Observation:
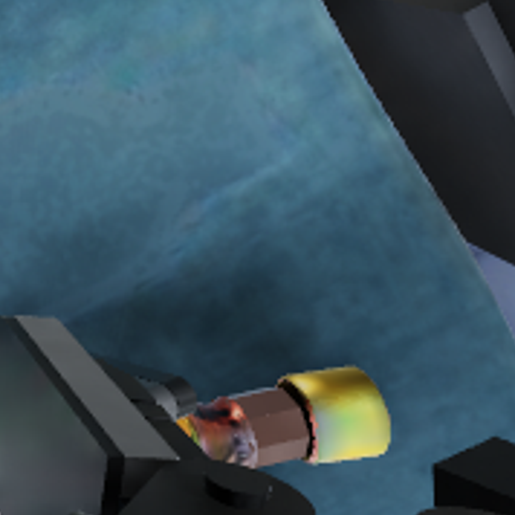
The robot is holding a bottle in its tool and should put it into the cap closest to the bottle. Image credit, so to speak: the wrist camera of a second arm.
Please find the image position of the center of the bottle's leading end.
(285, 421)
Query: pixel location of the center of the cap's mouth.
(294, 419)
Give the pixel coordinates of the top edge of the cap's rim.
(282, 381)
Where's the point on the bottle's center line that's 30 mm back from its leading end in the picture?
(210, 438)
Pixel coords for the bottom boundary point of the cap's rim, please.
(306, 459)
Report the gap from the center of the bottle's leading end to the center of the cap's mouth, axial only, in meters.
0.0040 m
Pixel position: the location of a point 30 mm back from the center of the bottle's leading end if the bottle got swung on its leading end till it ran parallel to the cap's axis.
(204, 432)
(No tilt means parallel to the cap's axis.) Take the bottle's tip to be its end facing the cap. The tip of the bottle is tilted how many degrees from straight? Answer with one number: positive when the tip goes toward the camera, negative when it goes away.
-7°
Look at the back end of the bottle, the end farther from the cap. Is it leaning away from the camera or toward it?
Toward it
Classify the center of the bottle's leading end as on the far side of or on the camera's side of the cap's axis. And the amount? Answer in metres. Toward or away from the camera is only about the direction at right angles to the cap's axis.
Unclear from this view: probably between 0.0070 m to the camera's side and 0.0040 m to the far side. I'd look again from closer, or from another side.
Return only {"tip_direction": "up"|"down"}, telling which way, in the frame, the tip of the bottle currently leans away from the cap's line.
{"tip_direction": "up"}
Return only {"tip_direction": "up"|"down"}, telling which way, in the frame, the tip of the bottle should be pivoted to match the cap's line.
{"tip_direction": "down"}
